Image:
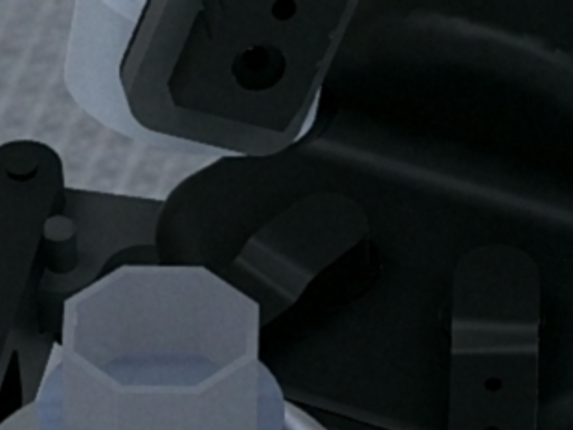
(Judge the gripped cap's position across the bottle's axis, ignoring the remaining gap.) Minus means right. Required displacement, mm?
3.4 mm

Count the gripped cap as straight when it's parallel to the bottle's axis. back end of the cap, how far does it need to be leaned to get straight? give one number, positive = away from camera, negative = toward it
-9°

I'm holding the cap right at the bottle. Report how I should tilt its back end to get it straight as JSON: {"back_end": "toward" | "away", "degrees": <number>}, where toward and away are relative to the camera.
{"back_end": "toward", "degrees": 9}

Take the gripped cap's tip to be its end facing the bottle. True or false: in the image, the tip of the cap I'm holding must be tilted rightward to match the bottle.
True

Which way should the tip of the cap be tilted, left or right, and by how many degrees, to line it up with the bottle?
Right, 9 degrees

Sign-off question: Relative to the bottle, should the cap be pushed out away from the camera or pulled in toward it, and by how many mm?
In toward the camera, 14.0 mm
